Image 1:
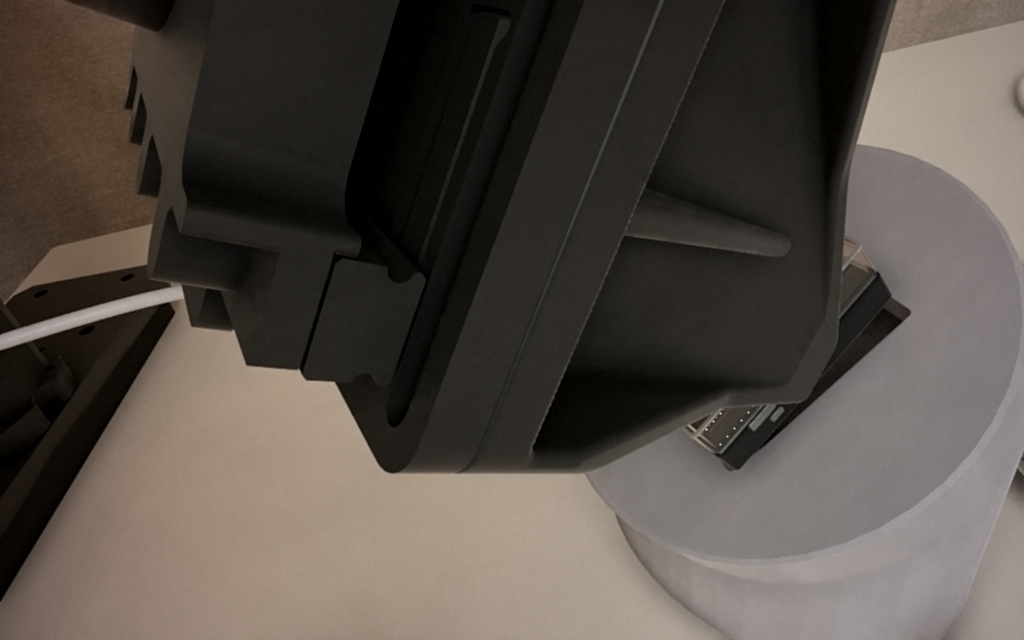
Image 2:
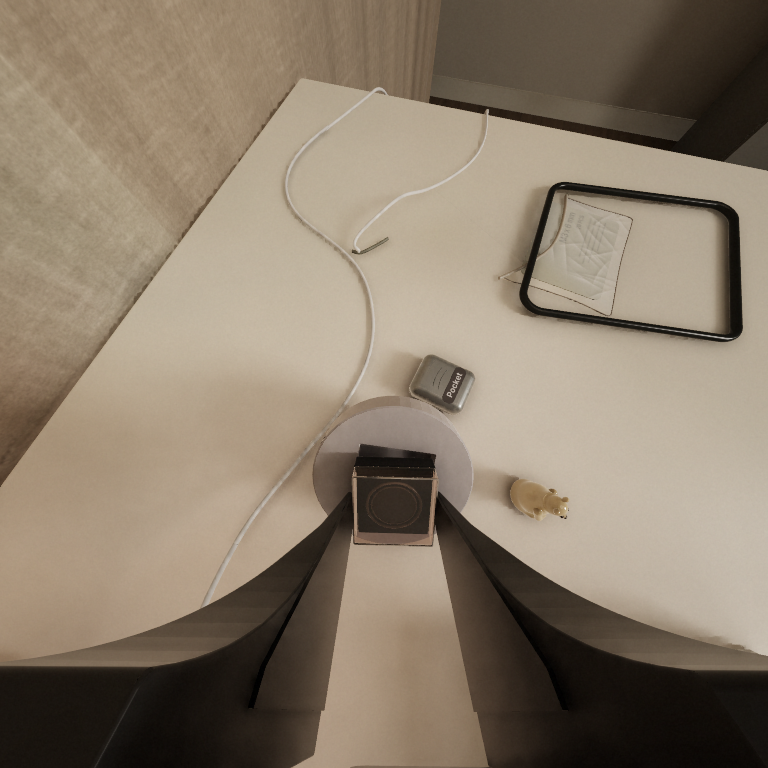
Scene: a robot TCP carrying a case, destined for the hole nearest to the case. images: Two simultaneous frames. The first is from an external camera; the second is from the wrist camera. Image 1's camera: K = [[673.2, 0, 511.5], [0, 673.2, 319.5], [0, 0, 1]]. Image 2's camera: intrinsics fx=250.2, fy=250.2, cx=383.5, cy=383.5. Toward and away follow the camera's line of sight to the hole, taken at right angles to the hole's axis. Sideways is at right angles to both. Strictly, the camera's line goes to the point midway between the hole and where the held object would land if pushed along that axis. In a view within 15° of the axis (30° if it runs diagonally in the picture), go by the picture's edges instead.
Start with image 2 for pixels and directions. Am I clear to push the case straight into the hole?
Not yet. Twist the case 8° clockwise, as seen from its rear end. Move the case 2 mm toward the viewer. Then guide it straight in.

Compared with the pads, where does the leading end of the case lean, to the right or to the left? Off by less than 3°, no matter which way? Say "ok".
ok

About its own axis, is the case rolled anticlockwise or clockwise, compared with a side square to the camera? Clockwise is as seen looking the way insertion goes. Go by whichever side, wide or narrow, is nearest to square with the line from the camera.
clockwise
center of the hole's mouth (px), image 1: (745,329)
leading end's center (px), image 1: (734,331)
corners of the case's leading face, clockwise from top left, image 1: (730,216), (895,296), (739,473), (610,358)
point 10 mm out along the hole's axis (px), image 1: (724,306)
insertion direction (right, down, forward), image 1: [0.63, 0.45, 0.63]
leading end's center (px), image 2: (393,488)
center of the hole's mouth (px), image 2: (392,481)
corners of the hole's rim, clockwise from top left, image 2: (359,443), (437,454), (422,516), (350,507)
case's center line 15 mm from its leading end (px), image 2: (394,509)
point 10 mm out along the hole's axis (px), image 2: (392,493)
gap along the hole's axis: 3 mm
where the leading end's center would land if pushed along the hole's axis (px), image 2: (393,485)
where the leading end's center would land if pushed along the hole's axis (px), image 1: (741,338)
